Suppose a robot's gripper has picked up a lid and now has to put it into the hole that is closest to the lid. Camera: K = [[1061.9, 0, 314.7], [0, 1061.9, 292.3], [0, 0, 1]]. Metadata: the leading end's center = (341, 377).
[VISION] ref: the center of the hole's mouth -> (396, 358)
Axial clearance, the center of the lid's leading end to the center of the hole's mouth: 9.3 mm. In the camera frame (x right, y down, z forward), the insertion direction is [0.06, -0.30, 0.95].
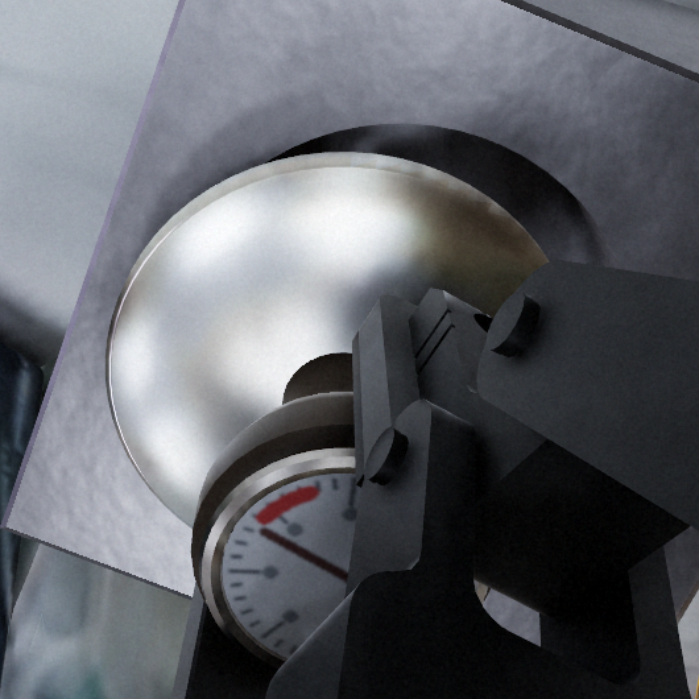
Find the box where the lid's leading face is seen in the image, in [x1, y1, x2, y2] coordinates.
[108, 153, 576, 565]
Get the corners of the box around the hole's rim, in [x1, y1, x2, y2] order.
[164, 124, 633, 562]
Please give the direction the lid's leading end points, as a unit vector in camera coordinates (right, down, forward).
[0.02, -0.40, 0.91]
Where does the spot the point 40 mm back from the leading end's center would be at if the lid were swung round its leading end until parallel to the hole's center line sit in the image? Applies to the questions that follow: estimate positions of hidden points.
(327, 504)
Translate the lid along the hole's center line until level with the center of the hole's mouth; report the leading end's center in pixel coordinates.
(344, 356)
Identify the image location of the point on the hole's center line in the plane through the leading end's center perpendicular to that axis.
(396, 379)
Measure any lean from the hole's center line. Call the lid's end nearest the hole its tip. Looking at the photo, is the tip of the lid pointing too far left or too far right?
It's pointing too far left.
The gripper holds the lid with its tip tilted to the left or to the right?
The tip is tilted to the left.
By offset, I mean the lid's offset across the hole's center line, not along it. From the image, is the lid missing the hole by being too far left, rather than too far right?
Yes
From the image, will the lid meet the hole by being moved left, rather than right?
No
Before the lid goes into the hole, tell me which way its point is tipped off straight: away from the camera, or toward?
Toward
